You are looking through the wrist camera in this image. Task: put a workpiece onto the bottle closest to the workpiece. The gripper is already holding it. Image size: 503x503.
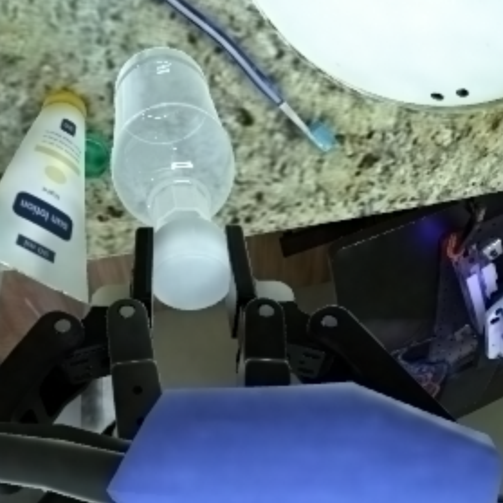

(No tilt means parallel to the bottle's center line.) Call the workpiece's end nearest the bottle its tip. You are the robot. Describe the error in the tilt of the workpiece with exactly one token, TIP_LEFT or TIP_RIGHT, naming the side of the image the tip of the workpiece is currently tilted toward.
TIP_RIGHT
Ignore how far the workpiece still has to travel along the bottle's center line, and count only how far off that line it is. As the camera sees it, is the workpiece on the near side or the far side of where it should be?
the near side
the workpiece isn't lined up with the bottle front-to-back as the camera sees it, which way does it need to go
back, away from the camera
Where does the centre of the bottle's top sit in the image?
(183, 229)
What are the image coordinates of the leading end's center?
(189, 248)
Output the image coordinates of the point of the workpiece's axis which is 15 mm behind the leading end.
(190, 276)
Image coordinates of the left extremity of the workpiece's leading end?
(150, 252)
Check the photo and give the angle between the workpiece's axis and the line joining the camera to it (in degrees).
42°
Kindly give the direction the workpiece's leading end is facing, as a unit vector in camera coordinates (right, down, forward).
[-0.04, -0.59, 0.81]
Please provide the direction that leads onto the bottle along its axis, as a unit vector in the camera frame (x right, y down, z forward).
[-0.12, -0.57, 0.82]
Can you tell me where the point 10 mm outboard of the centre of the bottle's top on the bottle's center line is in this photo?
(186, 245)
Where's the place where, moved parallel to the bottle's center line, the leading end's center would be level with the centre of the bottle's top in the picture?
(183, 217)
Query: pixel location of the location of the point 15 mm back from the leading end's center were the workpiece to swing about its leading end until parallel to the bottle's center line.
(194, 276)
